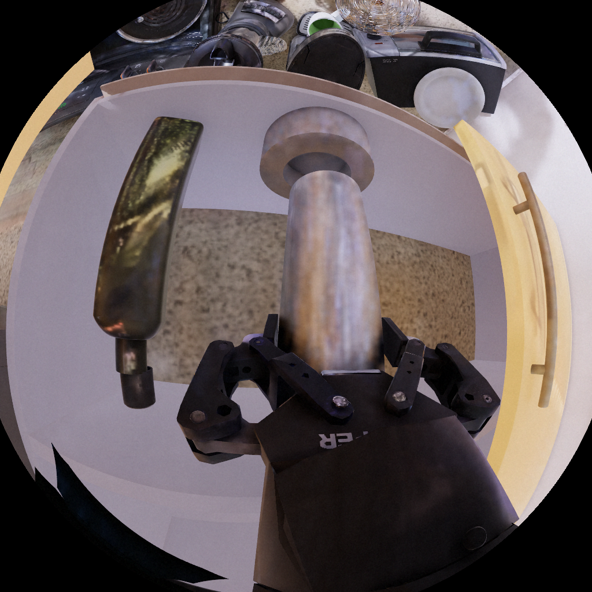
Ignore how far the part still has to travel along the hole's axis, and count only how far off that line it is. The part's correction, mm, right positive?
-7.9 mm
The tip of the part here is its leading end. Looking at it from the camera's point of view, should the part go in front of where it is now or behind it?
behind
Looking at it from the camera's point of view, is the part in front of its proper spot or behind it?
front
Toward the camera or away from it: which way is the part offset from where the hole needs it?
Toward
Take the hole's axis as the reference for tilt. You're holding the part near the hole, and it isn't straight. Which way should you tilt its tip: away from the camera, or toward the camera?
toward
